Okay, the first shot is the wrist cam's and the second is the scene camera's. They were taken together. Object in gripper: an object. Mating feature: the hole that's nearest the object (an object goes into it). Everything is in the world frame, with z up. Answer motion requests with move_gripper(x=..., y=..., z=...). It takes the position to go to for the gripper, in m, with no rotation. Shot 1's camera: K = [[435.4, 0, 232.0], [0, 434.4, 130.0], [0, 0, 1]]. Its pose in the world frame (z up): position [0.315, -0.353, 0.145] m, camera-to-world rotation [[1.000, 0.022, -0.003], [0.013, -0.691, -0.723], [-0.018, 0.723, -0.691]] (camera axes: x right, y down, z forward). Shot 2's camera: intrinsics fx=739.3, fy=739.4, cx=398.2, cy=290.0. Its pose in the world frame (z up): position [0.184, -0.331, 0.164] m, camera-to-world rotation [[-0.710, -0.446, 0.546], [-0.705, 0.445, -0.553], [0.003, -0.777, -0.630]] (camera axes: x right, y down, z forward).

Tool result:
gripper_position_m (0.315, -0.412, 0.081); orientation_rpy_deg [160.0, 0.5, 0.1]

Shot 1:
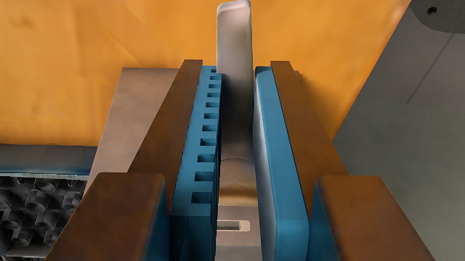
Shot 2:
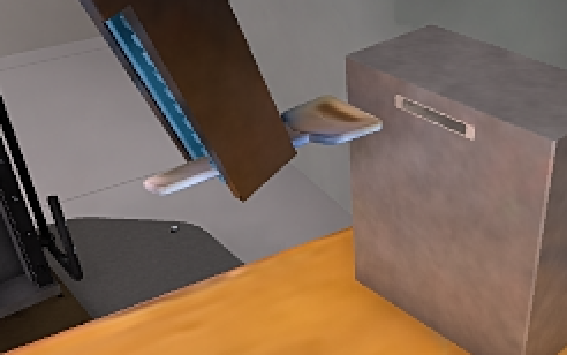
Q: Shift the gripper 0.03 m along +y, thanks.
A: move_gripper(x=0.315, y=-0.382, z=0.081)
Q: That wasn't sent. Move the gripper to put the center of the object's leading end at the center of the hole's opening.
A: move_gripper(x=0.305, y=-0.431, z=0.076)
